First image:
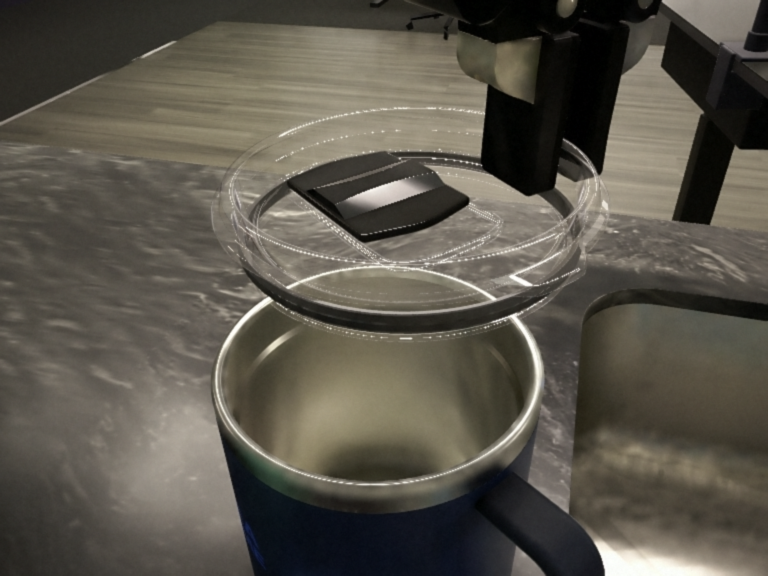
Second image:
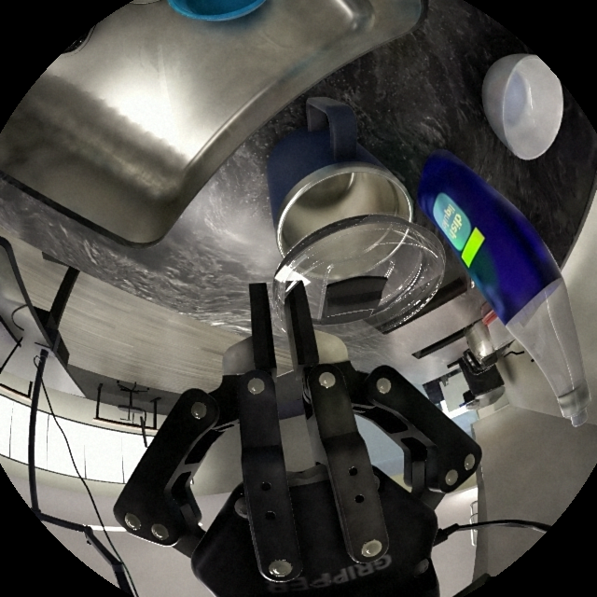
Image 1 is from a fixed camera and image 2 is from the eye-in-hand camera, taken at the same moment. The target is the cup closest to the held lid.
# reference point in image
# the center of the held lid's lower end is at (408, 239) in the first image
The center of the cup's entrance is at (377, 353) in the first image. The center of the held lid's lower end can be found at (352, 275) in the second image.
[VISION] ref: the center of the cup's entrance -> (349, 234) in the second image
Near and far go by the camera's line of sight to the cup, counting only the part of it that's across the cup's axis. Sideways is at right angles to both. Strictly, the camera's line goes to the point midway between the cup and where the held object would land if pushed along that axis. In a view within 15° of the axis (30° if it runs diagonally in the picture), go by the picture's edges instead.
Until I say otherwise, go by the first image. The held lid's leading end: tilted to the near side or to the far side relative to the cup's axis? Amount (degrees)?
near side, 1°

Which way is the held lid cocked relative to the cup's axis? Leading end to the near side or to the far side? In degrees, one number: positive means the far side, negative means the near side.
-1

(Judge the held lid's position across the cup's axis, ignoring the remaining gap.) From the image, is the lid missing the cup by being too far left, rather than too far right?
No

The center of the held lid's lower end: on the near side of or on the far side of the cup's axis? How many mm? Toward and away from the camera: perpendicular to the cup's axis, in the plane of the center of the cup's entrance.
far side, 4.0 mm

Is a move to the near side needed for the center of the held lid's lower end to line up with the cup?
yes

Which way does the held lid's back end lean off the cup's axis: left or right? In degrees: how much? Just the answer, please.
left, 1°
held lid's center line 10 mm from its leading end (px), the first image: (407, 202)
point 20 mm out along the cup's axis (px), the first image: (375, 294)
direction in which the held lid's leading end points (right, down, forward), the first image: [0.04, 0.82, 0.57]
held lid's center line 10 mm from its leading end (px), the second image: (358, 291)
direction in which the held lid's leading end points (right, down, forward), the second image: [-0.17, -0.82, 0.55]
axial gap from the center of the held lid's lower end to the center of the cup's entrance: 33.7 mm
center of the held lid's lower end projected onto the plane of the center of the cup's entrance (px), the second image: (335, 233)
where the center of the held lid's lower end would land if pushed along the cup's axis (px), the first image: (407, 343)

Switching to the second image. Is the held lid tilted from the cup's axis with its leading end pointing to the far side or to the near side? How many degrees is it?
near side, 1°
